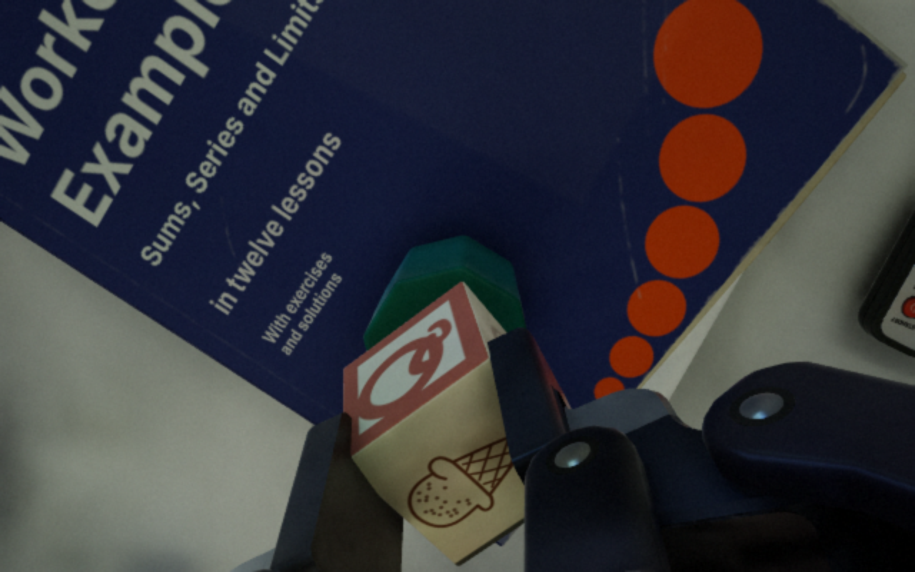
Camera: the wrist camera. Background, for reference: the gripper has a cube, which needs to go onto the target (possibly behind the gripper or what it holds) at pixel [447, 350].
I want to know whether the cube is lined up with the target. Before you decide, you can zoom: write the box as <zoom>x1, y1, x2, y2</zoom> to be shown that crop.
<zoom>260, 160, 670, 570</zoom>
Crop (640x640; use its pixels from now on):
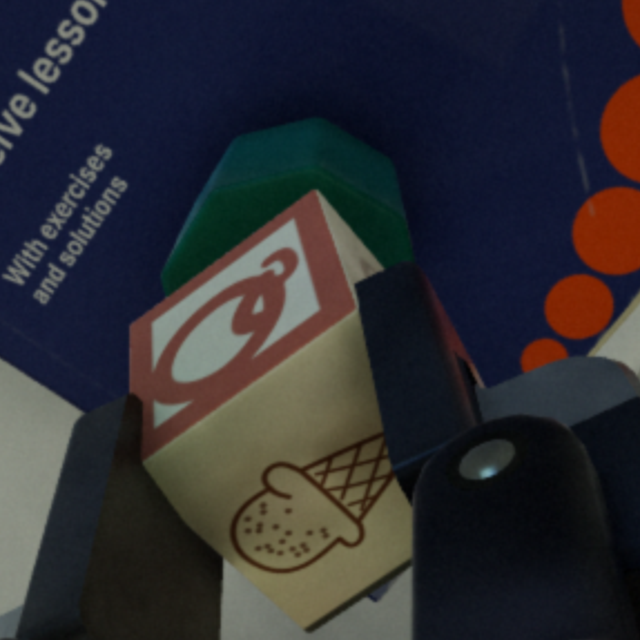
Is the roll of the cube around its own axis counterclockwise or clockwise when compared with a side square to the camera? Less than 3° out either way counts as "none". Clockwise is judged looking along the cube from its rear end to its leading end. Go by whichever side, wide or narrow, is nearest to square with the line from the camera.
Counterclockwise
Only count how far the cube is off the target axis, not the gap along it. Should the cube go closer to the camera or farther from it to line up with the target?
Farther
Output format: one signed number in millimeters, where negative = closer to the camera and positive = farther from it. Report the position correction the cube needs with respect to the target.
4
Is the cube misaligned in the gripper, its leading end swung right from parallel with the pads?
No
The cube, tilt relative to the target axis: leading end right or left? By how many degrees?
Left, 10°
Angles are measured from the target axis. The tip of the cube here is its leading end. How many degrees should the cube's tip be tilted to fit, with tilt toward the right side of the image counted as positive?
10°
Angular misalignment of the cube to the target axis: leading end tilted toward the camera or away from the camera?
Toward
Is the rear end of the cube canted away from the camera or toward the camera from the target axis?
Away
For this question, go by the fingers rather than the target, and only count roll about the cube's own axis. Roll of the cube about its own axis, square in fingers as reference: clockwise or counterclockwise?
Counterclockwise
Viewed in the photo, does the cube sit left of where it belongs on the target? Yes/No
No
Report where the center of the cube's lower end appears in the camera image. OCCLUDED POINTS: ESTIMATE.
(296, 338)
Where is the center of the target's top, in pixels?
(292, 296)
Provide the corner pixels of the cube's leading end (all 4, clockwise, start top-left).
(127, 324), (315, 185), (455, 351), (279, 474)
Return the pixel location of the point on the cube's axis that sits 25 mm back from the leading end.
(326, 463)
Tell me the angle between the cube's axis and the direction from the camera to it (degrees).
33°
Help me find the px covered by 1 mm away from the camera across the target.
6.2
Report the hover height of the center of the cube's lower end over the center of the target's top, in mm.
28 mm
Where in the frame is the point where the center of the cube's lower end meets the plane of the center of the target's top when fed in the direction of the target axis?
(301, 269)
